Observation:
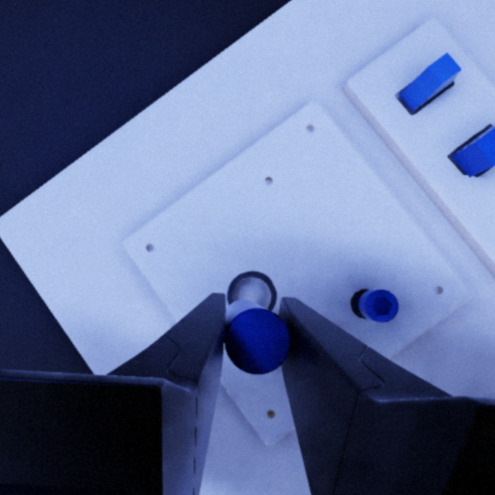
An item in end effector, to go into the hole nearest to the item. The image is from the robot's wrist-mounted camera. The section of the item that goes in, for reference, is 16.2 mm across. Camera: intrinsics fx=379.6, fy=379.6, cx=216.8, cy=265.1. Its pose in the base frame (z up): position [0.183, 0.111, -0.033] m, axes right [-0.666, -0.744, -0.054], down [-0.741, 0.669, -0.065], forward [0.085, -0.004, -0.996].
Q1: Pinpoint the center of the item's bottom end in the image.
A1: [243, 321]

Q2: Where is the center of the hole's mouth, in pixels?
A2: [251, 296]

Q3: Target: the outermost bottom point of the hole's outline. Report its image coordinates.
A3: [251, 315]

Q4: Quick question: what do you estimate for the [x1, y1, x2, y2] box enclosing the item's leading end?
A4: [222, 299, 265, 342]

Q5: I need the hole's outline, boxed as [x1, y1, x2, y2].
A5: [232, 277, 271, 315]

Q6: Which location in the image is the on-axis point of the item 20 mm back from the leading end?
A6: [247, 327]

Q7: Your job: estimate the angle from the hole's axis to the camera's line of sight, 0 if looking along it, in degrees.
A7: 2

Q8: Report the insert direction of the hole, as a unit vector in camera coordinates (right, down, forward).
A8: [0.05, 0.07, 1.00]

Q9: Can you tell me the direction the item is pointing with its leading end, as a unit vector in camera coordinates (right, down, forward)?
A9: [0.00, 0.05, 1.00]

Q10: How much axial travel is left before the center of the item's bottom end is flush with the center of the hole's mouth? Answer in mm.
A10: Hard to tell when looking along the axis: probably 16 to 34 mm. A look from the side would help.

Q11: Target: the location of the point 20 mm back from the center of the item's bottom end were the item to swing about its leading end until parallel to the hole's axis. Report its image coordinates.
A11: [244, 326]

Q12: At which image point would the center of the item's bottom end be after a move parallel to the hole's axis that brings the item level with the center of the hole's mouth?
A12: [242, 316]

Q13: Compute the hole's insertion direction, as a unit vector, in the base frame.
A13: [0.00, 0.00, -1.00]

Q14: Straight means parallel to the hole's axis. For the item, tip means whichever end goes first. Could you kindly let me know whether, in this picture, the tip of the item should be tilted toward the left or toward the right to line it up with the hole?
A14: The tip should be tilted toward the right.

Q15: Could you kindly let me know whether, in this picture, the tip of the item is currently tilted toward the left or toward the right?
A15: The tip is tilted toward the left.

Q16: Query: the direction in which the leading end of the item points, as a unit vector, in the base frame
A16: [0.05, 0.03, -1.00]

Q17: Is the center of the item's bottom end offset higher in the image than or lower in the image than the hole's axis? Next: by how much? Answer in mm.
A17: 8.9 mm lower

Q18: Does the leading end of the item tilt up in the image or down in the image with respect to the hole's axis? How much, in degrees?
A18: 1° up

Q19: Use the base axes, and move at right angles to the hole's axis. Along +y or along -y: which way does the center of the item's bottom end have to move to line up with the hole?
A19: -y

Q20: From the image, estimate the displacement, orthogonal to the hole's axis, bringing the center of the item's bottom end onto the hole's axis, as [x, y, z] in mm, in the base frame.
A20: [4.0, -8.9, 0.0]

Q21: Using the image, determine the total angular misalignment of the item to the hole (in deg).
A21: 3
